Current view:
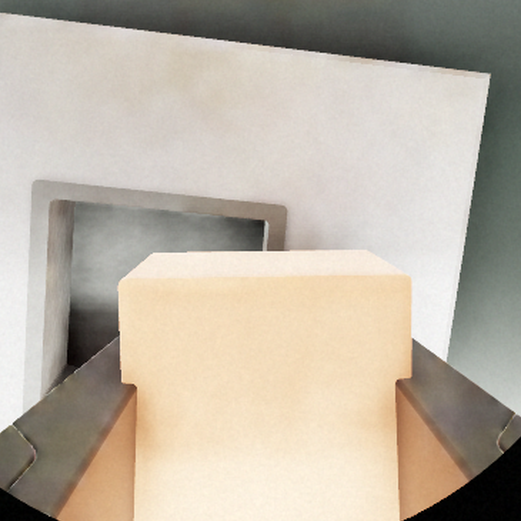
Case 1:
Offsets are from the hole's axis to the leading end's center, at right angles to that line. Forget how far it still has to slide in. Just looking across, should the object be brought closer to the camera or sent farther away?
closer

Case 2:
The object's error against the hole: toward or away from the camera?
Away

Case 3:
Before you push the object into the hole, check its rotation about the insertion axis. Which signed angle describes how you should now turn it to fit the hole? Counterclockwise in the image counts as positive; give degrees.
-6.5°

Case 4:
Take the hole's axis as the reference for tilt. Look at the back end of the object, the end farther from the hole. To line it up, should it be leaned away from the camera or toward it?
Away

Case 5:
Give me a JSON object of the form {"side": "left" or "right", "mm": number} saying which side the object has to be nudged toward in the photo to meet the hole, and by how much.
{"side": "left", "mm": 19}

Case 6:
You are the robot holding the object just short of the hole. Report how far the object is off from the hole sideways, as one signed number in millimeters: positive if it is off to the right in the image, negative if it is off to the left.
+19 mm
